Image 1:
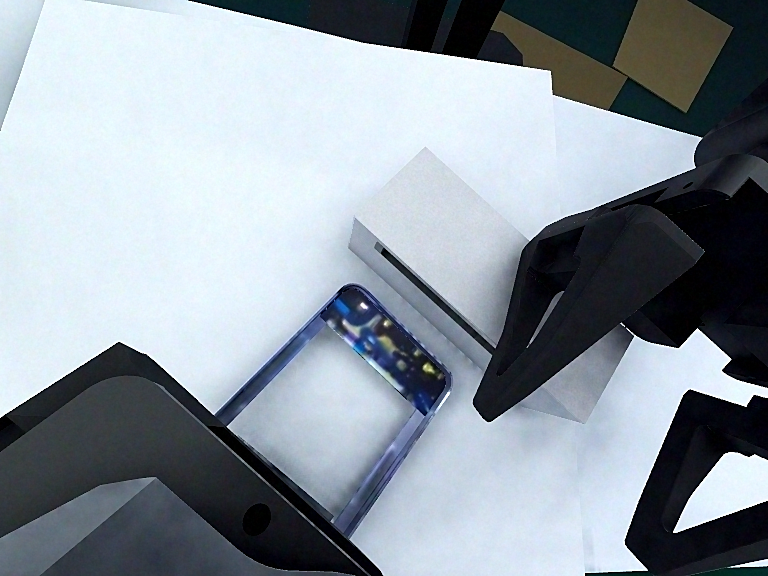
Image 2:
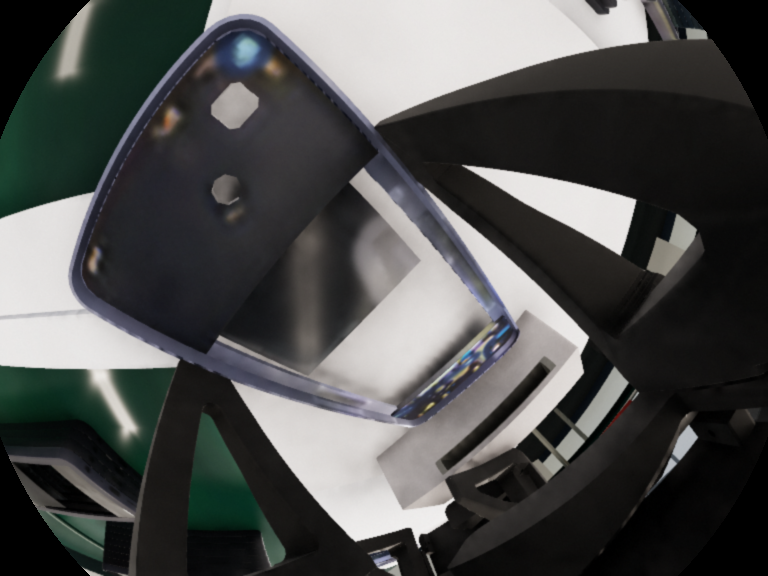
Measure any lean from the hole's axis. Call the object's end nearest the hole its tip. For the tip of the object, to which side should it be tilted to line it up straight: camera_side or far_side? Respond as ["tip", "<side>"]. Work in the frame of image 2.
["tip", "camera_side"]
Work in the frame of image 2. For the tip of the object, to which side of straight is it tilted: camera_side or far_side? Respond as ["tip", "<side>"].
["tip", "far_side"]
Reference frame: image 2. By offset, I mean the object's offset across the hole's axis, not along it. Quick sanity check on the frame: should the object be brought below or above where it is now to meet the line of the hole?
Below
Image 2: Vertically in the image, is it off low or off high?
High
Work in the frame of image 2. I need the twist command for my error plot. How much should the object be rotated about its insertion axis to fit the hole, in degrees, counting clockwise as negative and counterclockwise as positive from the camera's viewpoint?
5°
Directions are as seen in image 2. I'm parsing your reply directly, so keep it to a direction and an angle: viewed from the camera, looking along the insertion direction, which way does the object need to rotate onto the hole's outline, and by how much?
counterclockwise 5°
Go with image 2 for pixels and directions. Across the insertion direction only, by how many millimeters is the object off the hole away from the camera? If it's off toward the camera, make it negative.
+19.8 mm
